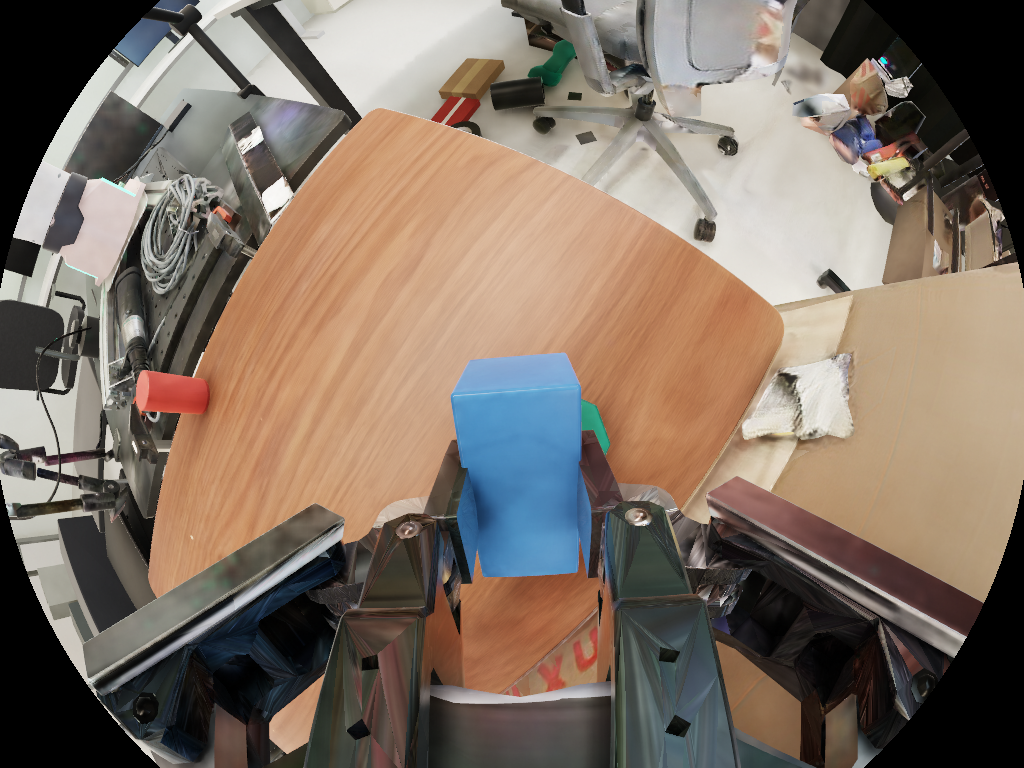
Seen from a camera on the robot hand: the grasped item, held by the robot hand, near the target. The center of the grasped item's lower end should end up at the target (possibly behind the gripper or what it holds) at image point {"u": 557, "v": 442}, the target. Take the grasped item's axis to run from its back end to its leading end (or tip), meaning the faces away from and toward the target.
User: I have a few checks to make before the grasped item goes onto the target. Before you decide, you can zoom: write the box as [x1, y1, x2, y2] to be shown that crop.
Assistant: [360, 250, 680, 570]
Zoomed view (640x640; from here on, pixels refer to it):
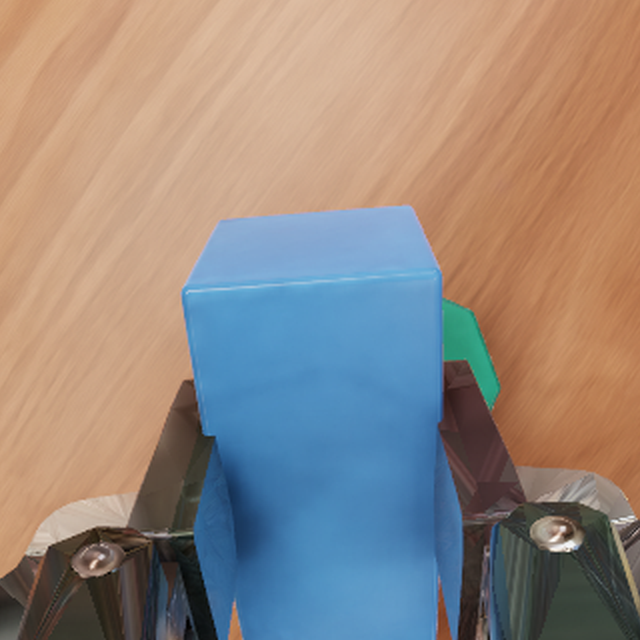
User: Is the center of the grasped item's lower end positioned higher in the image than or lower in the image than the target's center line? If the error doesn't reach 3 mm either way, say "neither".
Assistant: neither
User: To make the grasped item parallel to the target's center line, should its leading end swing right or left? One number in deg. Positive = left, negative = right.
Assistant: -7
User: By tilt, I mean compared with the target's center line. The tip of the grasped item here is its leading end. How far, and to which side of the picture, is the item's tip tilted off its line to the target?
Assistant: 7° to the left
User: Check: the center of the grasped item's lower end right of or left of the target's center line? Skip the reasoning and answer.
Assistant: left
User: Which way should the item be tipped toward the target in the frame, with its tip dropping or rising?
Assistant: dropping
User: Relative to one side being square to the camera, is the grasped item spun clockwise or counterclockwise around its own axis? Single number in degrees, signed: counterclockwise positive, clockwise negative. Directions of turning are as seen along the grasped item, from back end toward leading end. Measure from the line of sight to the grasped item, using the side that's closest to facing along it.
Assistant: +3
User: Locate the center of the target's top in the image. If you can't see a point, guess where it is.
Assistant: [394, 384]
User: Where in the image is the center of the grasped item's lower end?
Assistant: [328, 390]
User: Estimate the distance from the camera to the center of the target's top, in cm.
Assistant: 13.4 cm
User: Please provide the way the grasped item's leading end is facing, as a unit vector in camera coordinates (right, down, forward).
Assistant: [0.03, -0.32, 0.95]
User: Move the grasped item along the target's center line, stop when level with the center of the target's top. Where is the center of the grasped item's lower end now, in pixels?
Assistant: [342, 383]
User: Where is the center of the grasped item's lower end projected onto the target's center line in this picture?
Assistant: [389, 392]
